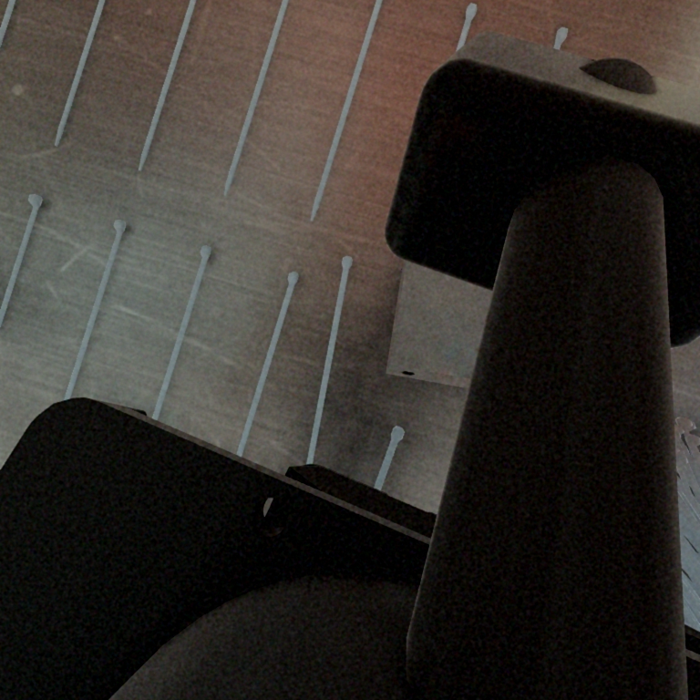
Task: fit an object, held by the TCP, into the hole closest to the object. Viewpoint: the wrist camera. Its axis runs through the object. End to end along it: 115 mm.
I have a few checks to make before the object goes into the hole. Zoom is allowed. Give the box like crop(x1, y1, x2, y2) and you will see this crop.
crop(280, 310, 480, 510)
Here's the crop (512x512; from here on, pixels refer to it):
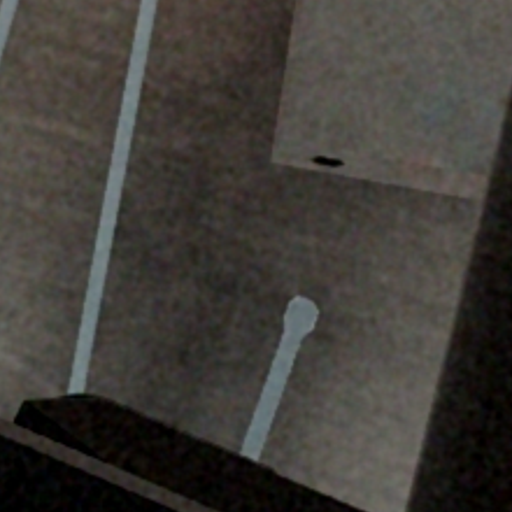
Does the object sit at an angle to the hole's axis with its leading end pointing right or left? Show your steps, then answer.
Leading end at x=307, y=299
20 mm back along its center line: x=259, y=430
If it were straight, that would be at x=287, y=439
The difference has a component of 28.9 px left
At about 7.03 px/mm, that's 28.9 / 7.03 = 4.1 mm
Its back end leans asin(4.1 / 20) = 12° that way, so its leading end points right
Answer: Right
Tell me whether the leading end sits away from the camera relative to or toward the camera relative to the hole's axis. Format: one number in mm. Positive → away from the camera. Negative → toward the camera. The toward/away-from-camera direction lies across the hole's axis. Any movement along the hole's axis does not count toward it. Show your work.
Leading end at x=307, y=299, hole at x=327, y=161
Gap along the axis ≈ 19.9 mm
Pushed straight in, it lands at x=324, y=171
Its miss has a component of 9.9 px away from the camera
Scale that way ≈ 1.66 px/mm
Offset = 9.9 / 1.66 = 6.0 mm
Answer: 6.0
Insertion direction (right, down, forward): [0.18, -0.94, 0.29]
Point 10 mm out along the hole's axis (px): x=318, y=227
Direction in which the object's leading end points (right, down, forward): [0.37, -0.91, 0.21]
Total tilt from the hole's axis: 12°
